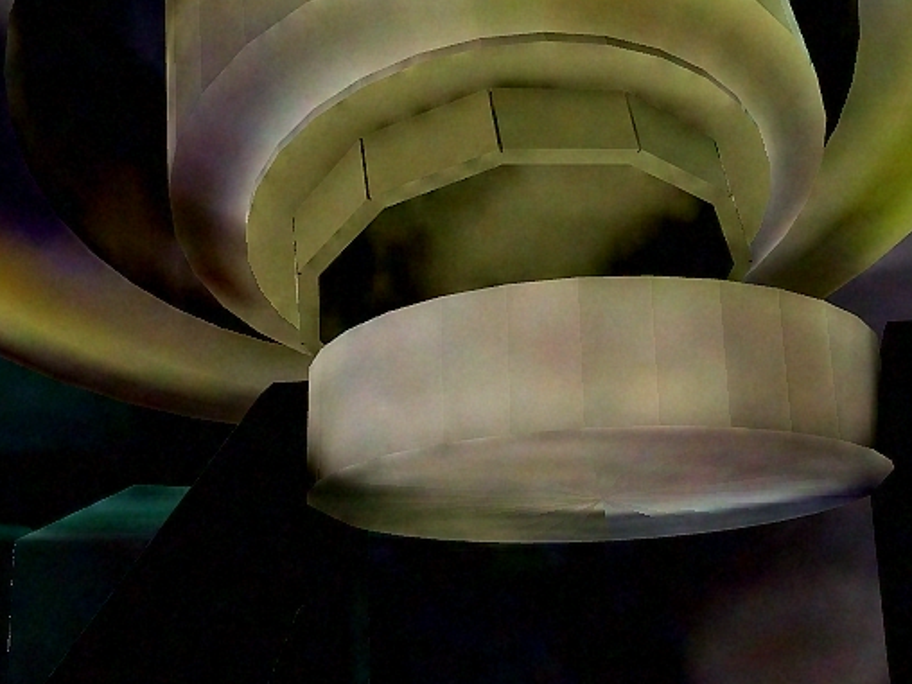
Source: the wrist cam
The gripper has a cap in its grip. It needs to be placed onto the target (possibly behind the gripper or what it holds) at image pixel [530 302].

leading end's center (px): x=595, y=384
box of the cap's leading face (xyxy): [309, 276, 879, 450]
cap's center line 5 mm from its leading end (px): x=599, y=452
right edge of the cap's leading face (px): x=874, y=369
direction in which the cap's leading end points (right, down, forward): [-0.05, -0.97, 0.25]
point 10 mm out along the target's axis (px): x=552, y=419
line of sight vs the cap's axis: 73.1°
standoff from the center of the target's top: 7.9 mm
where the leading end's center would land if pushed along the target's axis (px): x=576, y=294
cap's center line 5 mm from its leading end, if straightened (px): x=609, y=446
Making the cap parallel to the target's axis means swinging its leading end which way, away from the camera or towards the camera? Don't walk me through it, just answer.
away
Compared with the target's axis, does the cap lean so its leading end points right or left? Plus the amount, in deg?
right, 8.8°
